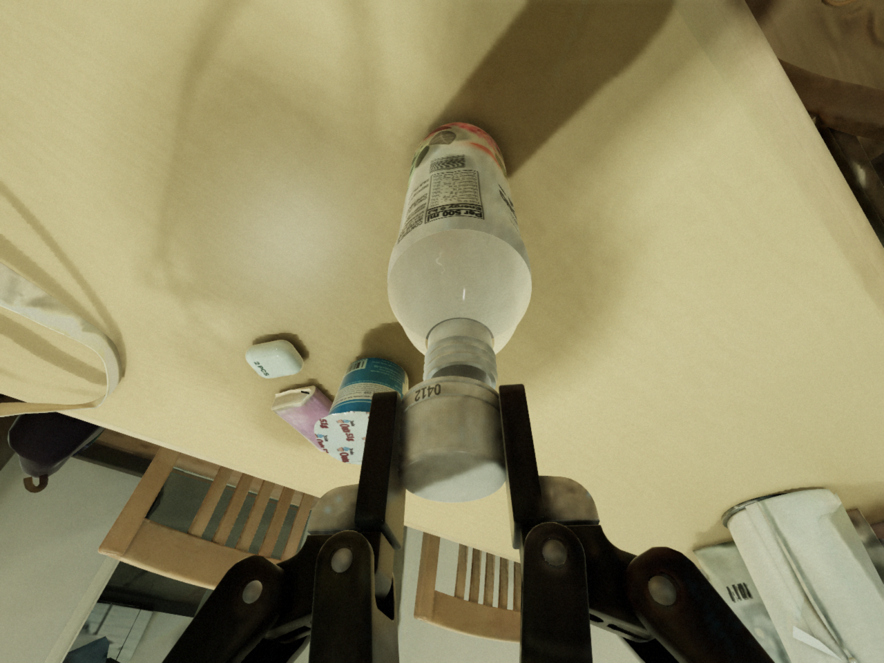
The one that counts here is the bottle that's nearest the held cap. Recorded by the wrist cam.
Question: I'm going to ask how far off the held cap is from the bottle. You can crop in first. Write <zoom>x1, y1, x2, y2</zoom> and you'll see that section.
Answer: <zoom>320, 280, 570, 530</zoom>
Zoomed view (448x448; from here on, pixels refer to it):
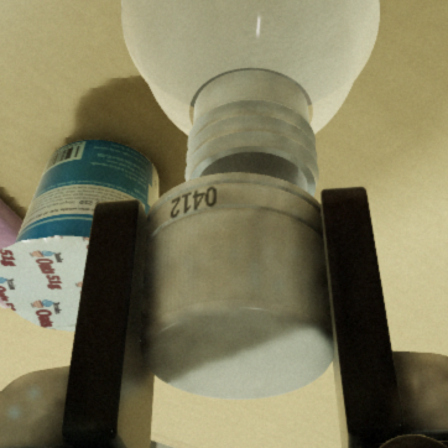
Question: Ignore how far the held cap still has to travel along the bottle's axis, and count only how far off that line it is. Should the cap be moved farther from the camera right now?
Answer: Yes
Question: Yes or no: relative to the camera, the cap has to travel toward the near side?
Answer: No
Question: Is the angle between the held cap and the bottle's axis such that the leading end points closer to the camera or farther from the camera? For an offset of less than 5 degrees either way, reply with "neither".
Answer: neither
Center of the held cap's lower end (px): (236, 231)
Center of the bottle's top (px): (252, 189)
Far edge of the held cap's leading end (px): (237, 282)
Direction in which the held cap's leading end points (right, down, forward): [0.02, -0.68, 0.73]
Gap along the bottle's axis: 15.2 mm
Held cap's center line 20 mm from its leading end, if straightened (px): (236, 339)
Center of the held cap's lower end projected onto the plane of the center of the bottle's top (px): (237, 166)
